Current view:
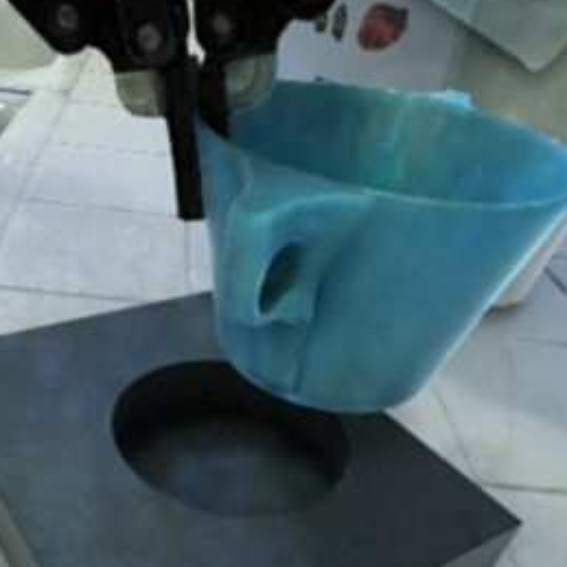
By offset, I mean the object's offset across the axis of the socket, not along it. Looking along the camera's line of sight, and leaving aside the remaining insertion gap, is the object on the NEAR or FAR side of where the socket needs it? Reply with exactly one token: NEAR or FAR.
FAR
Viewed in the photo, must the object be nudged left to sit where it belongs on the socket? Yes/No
Yes
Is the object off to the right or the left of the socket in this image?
The right
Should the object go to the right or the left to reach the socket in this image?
The left
